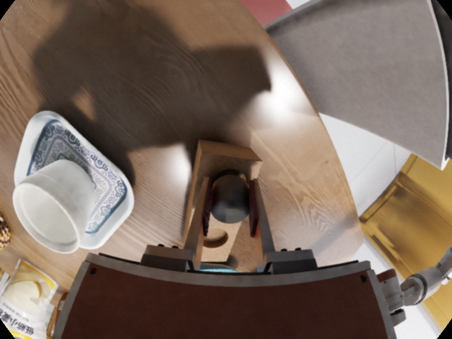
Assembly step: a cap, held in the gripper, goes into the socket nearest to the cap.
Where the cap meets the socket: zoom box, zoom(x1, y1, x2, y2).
zoom(180, 160, 280, 260)
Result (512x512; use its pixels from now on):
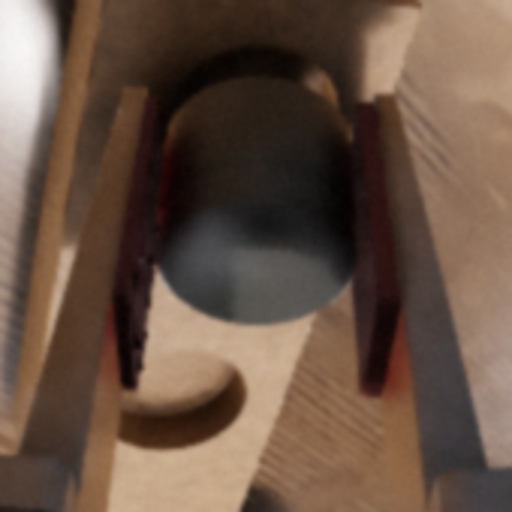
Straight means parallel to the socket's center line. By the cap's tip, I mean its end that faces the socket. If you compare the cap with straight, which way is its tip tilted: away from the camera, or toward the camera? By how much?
Toward the camera, 5 degrees
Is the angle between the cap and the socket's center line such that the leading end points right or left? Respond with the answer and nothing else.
right
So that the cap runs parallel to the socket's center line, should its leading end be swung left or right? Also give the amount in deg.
left, 16 degrees
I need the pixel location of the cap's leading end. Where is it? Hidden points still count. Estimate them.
(258, 148)
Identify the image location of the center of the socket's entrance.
(250, 127)
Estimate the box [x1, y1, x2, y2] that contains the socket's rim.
[159, 45, 338, 202]
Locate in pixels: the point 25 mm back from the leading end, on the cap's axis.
(256, 261)
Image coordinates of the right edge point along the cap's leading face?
(348, 128)
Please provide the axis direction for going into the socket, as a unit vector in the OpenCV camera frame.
[-0.20, -0.44, 0.87]
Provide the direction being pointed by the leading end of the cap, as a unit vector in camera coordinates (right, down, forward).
[0.03, -0.60, 0.80]
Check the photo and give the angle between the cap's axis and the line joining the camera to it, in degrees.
43 degrees
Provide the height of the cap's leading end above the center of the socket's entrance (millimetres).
7 mm
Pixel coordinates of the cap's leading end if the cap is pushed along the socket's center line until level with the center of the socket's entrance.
(249, 126)
